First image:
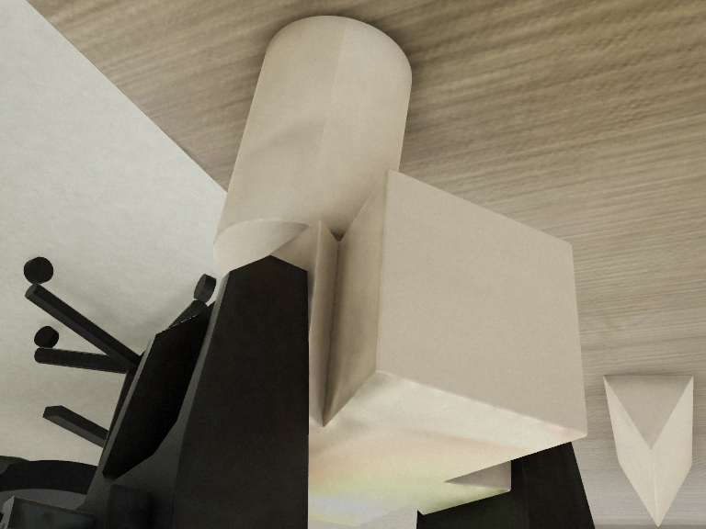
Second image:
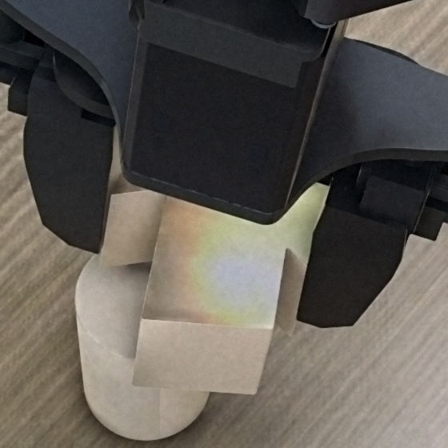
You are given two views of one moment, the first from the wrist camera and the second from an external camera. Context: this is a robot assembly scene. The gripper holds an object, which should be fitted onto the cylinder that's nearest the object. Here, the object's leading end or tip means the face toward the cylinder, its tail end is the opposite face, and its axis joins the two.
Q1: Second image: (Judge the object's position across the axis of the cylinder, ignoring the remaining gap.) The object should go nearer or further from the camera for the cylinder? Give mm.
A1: Nearer, 5.7 mm.
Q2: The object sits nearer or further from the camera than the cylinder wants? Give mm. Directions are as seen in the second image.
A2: Further, 5.7 mm.
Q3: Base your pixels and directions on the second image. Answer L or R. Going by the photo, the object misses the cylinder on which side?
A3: R
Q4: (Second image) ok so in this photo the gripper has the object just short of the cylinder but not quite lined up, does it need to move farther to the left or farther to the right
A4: farther to the left
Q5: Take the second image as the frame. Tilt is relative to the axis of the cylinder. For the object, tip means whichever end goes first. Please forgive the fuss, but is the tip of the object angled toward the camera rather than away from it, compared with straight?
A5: Yes
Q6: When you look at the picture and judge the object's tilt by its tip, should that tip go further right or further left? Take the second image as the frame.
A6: The tip should go further right.
